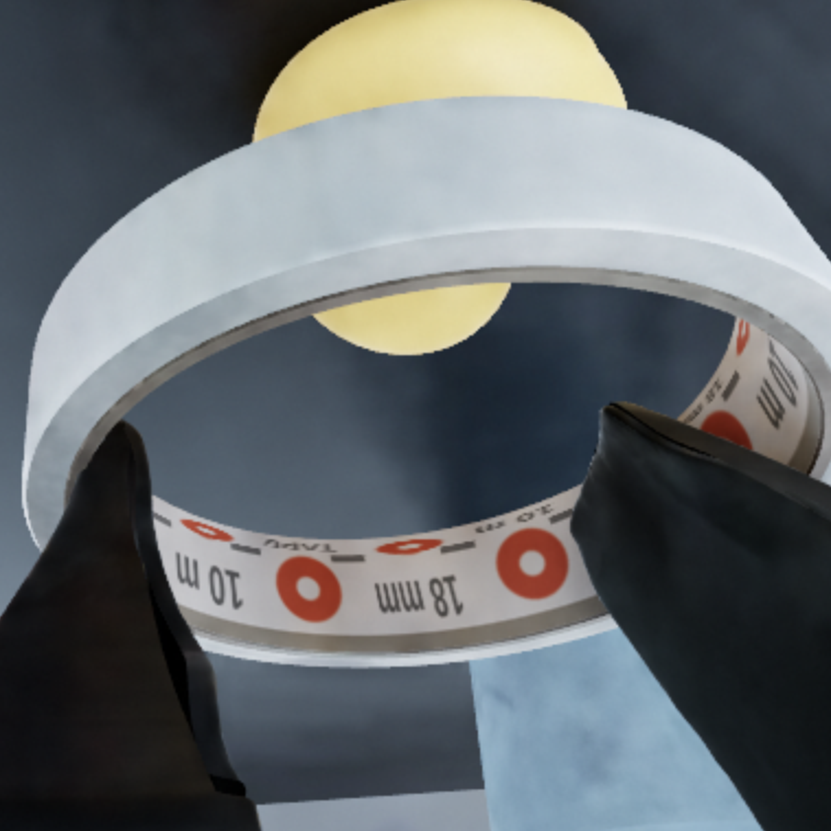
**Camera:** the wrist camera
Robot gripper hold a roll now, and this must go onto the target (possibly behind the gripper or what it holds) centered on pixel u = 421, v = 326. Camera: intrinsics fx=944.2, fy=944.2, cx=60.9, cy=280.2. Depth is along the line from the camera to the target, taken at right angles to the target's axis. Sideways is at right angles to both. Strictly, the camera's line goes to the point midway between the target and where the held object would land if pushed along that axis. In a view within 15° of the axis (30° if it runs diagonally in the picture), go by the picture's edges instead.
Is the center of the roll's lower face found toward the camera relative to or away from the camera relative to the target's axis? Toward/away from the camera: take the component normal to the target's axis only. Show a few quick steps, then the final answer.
Leading end at [386, 386], target at [421, 326]
Gap along the axis ≈ 2.5 mm
Pushed straight on, it lands at [382, 370]
Its miss has a component of 34.6 px away from the camera
Scale that way ≈ 4.86 px/mm
Offset = 34.6 / 4.86 = 7.1 mm
Answer: Away
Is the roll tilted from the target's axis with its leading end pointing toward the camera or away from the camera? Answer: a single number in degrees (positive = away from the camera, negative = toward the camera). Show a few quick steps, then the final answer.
If it were straight, the roll would be seen about 56° from end-on
It's seen about 54° from end-on
Its rear end leans 56 - 54 = 2° toward the camera, so its leading end points away from the camera
Answer: 2
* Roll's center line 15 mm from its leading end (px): [413, 492]
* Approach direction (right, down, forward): [0.03, -0.74, 0.67]
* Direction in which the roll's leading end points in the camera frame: [0.03, -0.72, 0.69]
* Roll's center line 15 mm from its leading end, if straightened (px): [413, 493]
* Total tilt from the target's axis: 1°
